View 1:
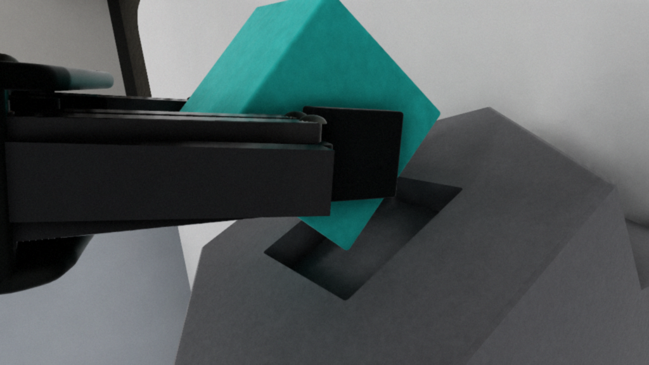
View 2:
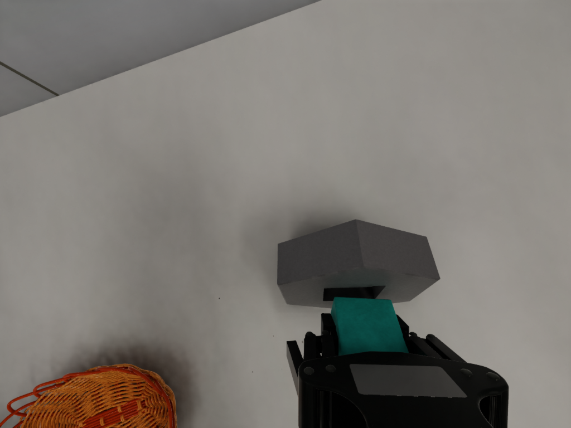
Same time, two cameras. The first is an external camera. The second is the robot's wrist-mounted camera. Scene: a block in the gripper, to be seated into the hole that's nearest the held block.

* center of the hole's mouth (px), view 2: [351, 294]
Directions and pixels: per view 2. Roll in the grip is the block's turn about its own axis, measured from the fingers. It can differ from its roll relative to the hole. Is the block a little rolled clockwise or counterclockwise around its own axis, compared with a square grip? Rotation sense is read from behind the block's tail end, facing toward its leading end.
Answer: clockwise
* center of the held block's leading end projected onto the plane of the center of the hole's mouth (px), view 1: [370, 200]
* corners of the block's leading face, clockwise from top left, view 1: [353, 99], [443, 113], [348, 252], [279, 205]
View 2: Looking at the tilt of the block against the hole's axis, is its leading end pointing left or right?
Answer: left
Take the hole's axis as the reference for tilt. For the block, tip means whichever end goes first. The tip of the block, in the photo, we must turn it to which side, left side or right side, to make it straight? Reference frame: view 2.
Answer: right
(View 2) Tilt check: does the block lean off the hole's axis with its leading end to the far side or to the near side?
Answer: far side
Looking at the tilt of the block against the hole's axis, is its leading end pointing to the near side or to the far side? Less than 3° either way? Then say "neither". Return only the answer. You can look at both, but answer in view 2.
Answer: far side
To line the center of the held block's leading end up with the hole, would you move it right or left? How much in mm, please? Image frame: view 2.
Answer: 2.3 mm left
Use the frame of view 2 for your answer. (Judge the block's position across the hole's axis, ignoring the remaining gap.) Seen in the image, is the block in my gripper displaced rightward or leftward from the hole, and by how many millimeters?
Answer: Rightward, 2.3 mm
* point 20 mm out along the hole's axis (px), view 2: [355, 323]
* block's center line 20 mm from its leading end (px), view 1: [299, 120]
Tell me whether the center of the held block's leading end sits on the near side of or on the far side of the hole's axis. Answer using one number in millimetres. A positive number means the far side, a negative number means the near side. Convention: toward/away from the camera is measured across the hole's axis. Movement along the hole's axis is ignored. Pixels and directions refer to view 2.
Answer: 9.3
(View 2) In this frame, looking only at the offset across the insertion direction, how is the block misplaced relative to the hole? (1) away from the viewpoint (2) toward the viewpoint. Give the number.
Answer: 1
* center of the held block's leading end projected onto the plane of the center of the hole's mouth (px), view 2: [354, 296]
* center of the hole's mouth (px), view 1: [355, 222]
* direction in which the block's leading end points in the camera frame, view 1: [0.67, 0.53, 0.52]
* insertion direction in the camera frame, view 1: [0.44, 0.80, 0.41]
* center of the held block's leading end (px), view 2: [357, 313]
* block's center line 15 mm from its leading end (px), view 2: [361, 333]
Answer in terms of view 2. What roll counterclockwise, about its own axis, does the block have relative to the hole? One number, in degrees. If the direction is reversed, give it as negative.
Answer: -7
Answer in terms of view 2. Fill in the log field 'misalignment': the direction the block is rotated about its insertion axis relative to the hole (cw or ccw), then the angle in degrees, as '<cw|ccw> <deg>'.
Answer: cw 7
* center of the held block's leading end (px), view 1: [351, 164]
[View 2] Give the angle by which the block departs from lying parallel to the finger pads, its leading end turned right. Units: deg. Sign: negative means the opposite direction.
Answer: 0
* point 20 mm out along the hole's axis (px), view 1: [322, 160]
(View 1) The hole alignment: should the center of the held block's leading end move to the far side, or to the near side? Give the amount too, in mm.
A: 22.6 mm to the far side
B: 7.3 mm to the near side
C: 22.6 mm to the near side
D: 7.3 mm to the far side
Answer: B
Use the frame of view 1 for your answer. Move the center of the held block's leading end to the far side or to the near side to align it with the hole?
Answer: near side
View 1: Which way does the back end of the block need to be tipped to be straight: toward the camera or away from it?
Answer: The back end needs to be tipped away from the camera.
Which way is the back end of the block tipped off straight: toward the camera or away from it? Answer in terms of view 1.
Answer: The back end is tipped toward the camera.
